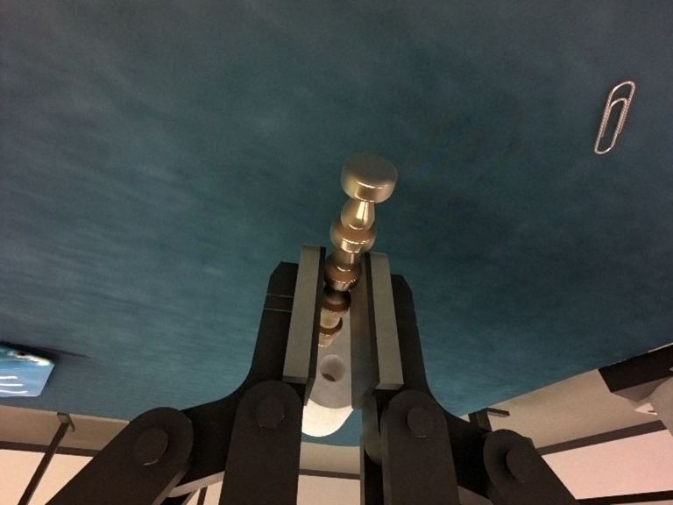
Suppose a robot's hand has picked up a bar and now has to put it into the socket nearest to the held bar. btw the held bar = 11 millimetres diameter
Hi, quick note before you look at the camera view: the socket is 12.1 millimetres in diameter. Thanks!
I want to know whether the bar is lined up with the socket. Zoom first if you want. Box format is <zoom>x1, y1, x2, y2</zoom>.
<zoom>240, 240, 390, 390</zoom>
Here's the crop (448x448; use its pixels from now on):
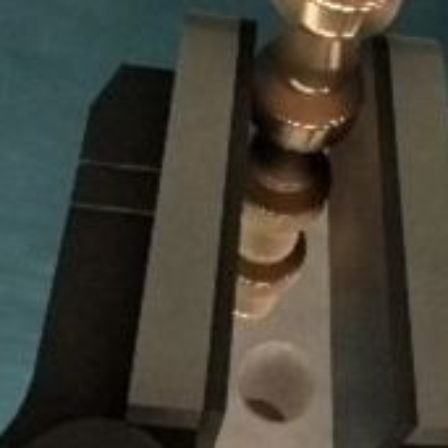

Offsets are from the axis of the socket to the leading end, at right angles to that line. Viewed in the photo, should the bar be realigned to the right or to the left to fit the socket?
Right

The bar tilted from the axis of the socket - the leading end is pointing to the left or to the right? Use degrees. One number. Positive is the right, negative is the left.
1

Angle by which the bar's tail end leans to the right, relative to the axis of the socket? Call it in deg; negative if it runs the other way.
-1

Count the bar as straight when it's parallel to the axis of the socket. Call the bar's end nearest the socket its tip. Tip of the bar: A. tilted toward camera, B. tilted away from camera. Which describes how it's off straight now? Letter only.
B

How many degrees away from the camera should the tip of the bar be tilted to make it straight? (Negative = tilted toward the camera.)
-3°

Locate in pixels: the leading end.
[245, 298]

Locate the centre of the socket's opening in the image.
[277, 381]

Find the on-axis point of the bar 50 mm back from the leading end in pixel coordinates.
[312, 62]

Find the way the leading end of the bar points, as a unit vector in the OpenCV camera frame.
[-0.16, 0.63, 0.76]

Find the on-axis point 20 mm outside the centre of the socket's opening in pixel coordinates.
[305, 320]

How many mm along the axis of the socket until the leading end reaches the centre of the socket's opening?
22.2 mm

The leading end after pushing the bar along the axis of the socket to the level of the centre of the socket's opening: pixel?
[221, 368]

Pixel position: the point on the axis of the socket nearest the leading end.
[308, 312]

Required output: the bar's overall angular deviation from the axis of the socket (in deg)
3 deg

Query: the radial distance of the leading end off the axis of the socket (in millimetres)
8.5 mm
